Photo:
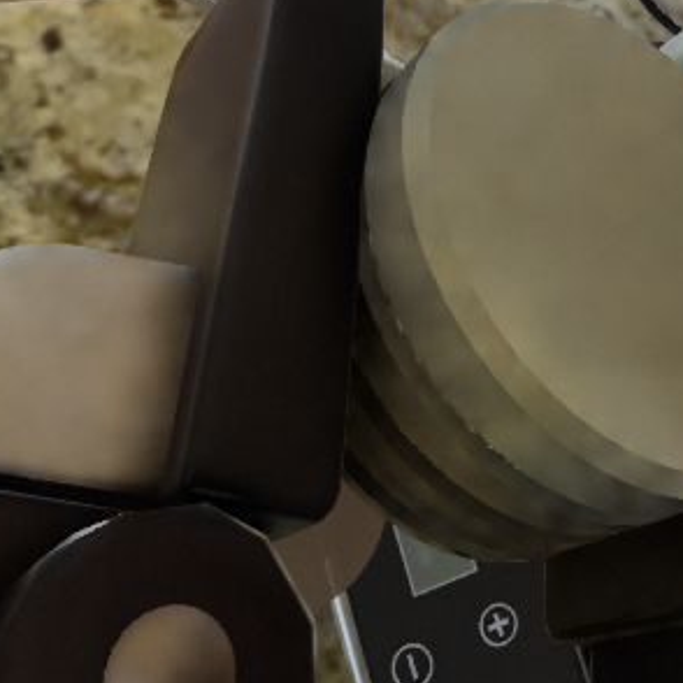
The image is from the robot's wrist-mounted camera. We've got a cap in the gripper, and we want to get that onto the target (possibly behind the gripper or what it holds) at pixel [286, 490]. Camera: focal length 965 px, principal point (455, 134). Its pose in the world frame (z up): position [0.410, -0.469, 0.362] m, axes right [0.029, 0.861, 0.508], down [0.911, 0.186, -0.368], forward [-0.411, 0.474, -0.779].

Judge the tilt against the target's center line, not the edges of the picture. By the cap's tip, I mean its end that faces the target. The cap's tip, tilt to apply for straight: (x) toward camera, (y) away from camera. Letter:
y
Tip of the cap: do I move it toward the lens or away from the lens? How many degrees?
Away from the lens, 7°
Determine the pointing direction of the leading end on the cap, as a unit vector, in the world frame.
[0.16, -0.07, -0.99]
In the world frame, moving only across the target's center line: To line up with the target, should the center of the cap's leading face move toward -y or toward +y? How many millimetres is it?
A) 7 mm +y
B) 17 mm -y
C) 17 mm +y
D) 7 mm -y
A
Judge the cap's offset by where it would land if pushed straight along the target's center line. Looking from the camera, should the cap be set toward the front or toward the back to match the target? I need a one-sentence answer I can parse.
It should be set toward the back.
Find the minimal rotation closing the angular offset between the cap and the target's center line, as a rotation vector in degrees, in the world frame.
[4, 9, 0]
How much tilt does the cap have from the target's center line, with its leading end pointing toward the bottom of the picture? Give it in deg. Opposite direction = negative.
7
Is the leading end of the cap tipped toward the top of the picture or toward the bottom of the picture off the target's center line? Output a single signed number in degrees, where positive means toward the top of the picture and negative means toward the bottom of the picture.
-7
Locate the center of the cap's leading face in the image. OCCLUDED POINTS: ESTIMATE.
(473, 320)
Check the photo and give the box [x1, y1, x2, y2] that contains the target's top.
[171, 374, 388, 618]
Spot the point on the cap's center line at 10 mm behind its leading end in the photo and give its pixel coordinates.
(566, 261)
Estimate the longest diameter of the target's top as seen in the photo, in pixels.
244
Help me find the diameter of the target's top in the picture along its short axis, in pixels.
215
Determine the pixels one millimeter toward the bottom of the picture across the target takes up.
9.6
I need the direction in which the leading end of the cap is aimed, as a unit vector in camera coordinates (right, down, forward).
[-0.56, 0.49, 0.67]
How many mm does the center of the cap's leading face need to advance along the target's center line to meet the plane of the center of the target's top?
50 mm
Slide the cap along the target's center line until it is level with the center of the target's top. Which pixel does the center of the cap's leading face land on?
(232, 420)
